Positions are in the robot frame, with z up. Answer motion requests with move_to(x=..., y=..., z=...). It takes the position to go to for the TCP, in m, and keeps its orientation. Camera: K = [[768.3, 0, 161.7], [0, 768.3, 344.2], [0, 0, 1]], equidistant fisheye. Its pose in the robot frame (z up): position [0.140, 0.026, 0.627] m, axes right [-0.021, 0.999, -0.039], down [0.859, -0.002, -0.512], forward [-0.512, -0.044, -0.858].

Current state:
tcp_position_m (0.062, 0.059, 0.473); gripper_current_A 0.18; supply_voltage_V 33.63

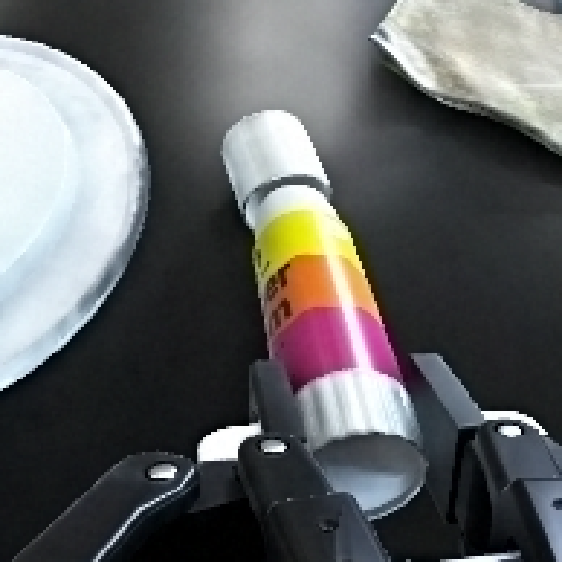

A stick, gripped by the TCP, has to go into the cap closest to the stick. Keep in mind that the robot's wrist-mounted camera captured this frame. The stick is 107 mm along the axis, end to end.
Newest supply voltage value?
33.63 V
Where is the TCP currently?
(0.062, 0.059, 0.473)
